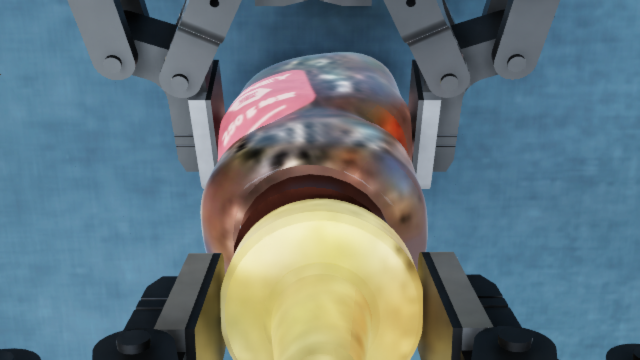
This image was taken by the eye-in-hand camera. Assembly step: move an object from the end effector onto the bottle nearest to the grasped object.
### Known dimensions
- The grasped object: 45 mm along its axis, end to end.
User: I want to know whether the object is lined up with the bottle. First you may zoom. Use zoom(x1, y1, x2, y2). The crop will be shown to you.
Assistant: zoom(190, 80, 470, 360)
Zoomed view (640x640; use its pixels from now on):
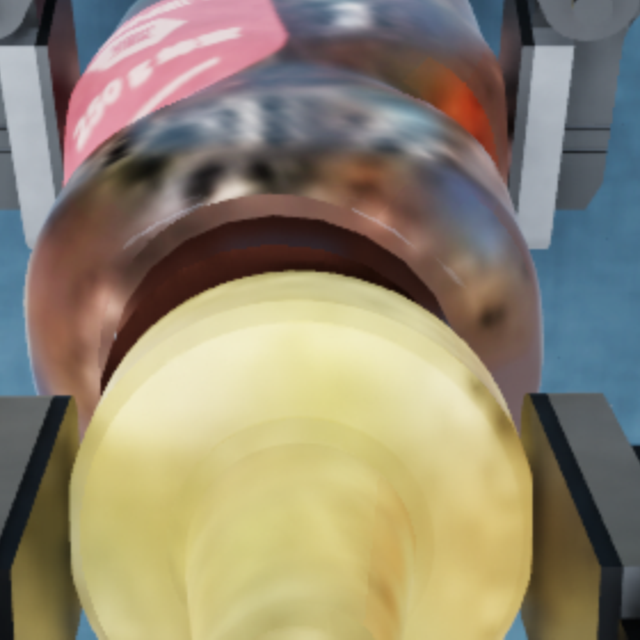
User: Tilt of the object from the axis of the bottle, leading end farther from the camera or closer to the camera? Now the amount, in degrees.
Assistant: 11 degrees farther
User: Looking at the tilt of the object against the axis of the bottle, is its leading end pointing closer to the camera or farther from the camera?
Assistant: farther
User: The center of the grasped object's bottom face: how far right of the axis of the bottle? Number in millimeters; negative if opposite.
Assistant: 2.0
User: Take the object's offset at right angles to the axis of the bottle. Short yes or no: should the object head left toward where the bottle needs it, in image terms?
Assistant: Yes
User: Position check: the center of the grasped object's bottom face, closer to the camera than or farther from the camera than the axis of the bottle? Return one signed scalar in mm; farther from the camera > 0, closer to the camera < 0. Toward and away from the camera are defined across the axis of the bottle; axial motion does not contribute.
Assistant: 3.2
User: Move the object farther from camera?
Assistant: No
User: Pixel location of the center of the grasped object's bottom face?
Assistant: (301, 484)
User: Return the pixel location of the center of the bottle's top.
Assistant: (281, 419)
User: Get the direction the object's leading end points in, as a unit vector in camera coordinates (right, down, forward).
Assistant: [0.00, -0.15, 0.99]
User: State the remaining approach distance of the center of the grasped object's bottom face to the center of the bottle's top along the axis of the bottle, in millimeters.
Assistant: 7.6 mm
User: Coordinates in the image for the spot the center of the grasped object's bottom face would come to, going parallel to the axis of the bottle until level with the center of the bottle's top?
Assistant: (301, 448)
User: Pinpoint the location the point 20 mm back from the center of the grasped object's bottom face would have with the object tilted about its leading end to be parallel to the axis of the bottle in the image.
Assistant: (300, 595)
